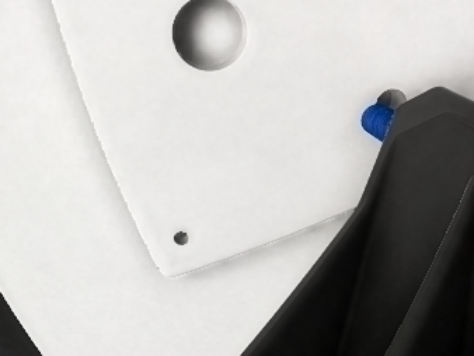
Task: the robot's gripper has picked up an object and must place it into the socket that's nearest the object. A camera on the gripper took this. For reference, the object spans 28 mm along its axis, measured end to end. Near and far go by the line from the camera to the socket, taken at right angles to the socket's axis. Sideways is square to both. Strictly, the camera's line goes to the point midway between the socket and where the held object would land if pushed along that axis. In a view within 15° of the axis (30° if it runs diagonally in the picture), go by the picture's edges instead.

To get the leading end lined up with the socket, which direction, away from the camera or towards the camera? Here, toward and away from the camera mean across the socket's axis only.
away
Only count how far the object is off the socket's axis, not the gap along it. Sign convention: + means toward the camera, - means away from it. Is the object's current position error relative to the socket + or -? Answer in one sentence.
The error is +.
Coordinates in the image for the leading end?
(375, 118)
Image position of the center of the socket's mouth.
(392, 106)
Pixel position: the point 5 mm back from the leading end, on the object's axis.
(384, 123)
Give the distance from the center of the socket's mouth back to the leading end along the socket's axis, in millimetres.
2.5 mm
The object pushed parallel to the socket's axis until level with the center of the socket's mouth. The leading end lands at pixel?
(371, 116)
